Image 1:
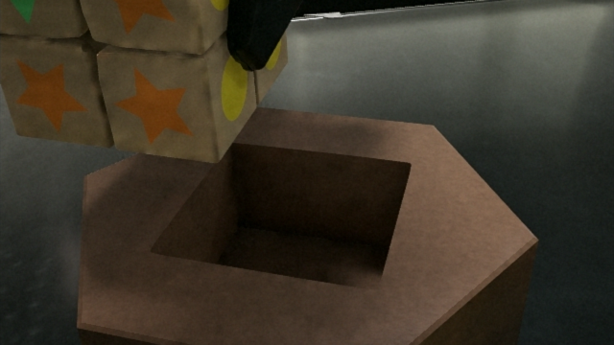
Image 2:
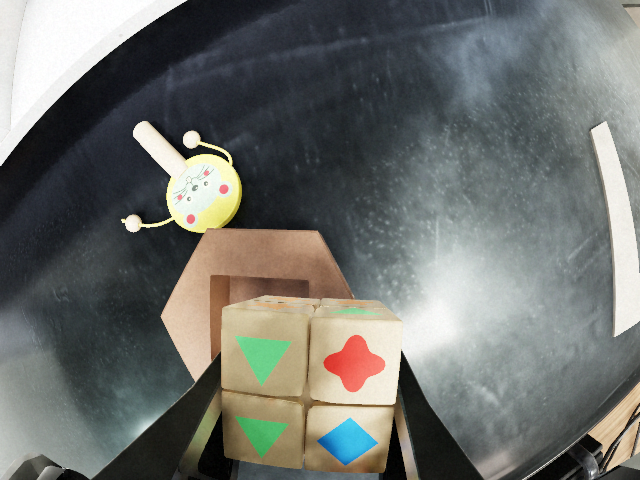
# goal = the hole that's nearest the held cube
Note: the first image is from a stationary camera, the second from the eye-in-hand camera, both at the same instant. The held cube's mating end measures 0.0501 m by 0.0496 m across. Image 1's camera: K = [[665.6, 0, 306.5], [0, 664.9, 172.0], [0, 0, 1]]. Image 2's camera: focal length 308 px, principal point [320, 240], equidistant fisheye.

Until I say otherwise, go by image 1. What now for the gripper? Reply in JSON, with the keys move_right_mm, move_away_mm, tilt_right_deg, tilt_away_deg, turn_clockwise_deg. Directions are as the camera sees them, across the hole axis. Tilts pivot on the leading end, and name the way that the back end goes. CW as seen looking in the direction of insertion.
{"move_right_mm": 29.0, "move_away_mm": -16.8, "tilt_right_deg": 1, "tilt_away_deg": 2, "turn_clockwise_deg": -1}

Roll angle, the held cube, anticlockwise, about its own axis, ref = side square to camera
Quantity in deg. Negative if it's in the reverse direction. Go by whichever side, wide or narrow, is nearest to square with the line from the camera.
-31

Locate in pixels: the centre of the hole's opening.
[292, 203]

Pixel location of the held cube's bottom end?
[163, 100]

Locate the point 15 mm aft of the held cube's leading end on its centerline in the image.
[154, 43]

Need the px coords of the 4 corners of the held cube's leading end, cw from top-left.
[16, 139], [124, 52], [289, 67], [217, 167]

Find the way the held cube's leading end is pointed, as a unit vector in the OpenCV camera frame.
[0.03, 0.83, 0.56]

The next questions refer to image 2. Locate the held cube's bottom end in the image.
[318, 354]

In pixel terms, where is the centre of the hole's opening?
[256, 328]

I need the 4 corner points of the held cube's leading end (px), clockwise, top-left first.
[264, 293], [380, 300], [370, 407], [261, 399]

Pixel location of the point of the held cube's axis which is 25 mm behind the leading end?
[313, 373]

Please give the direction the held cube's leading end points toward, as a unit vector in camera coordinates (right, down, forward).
[0.06, 0.09, 0.99]

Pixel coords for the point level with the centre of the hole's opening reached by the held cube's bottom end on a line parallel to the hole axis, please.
[321, 339]

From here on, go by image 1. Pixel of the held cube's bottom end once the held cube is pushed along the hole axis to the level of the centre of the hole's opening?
[175, 179]
